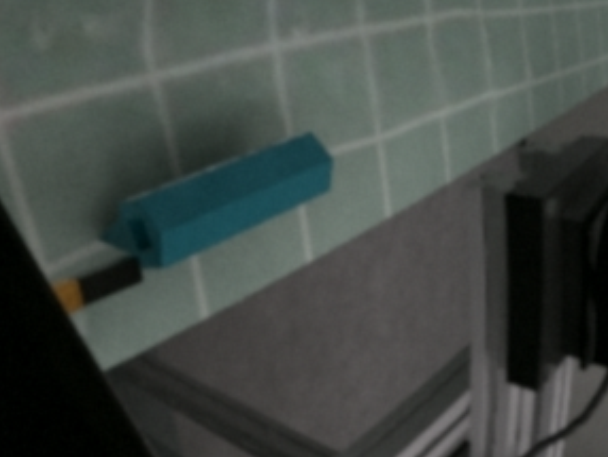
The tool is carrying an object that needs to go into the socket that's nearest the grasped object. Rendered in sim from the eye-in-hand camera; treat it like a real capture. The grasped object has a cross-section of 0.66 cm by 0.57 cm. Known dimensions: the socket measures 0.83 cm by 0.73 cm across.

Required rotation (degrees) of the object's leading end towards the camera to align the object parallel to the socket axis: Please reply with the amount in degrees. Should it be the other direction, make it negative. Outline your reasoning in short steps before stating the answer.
If it were straight, the object would be seen about 64° from end-on
It's seen about 53° from end-on
Its rear end leans 64 - 53 = 11° towards the camera, so its leading end points away from the camera
So: 11

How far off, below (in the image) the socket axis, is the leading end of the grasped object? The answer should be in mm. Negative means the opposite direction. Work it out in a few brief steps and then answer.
Leading end at (135, 268), socket at (140, 235)
Gap along the axis ≈ 4.4 mm
Pushed straight in, it lands at (151, 261)
Its miss has a component of 27.8 px down in the image
Scale that way ≈ 4.33 px/mm
Offset = 27.8 / 4.33 = 6.4 mm
So: 6.4

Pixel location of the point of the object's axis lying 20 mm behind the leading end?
(65, 296)

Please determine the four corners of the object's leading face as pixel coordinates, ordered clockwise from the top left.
(125, 254), (140, 254), (146, 281), (130, 280)
